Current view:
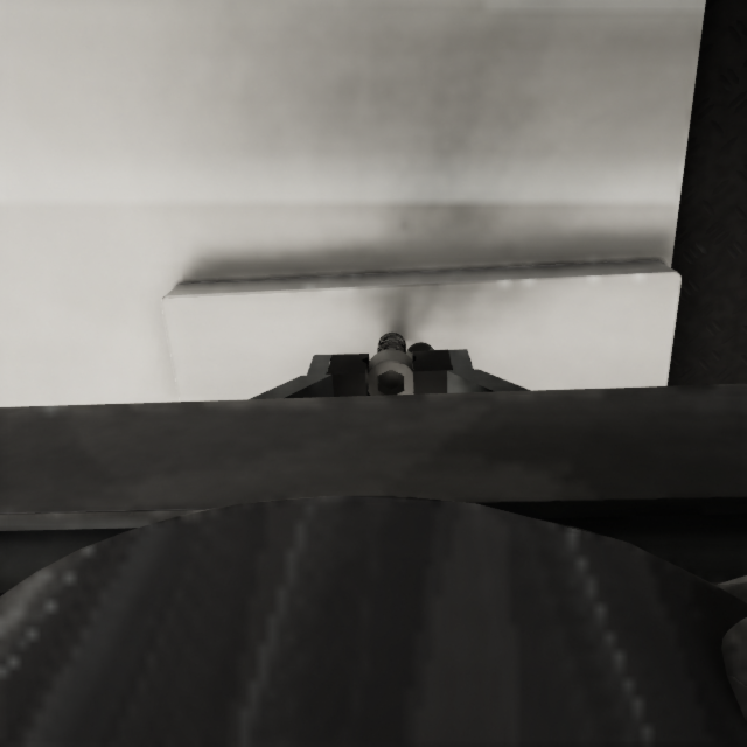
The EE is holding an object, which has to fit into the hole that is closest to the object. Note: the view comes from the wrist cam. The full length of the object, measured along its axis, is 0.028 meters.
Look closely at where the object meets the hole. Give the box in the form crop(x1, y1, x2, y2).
crop(330, 260, 470, 400)
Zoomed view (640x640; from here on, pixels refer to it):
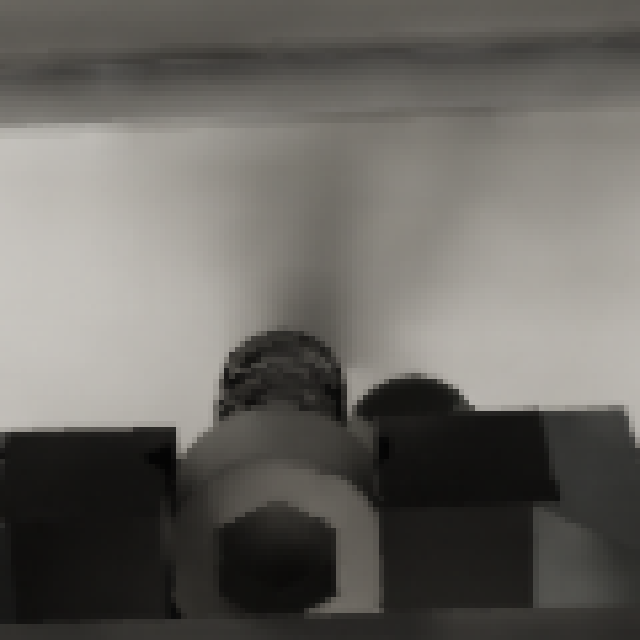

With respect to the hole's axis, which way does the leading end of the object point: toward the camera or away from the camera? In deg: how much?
0 deg

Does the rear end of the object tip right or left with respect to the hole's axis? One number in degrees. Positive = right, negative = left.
-1

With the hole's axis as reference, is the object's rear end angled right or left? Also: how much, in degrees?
left, 1 deg

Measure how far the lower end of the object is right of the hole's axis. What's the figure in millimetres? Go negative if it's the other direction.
-8.3

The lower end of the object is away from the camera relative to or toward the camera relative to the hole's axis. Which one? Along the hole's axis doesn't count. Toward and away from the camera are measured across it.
toward

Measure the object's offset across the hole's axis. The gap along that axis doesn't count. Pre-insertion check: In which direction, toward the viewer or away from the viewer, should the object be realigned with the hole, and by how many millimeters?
Away from the viewer, 5.3 mm
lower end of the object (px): (281, 387)
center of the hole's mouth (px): (413, 441)
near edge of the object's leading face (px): (275, 326)
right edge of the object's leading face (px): (346, 382)
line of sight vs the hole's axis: 21 deg
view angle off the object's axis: 20 deg
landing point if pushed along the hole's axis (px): (281, 376)
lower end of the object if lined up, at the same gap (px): (414, 452)
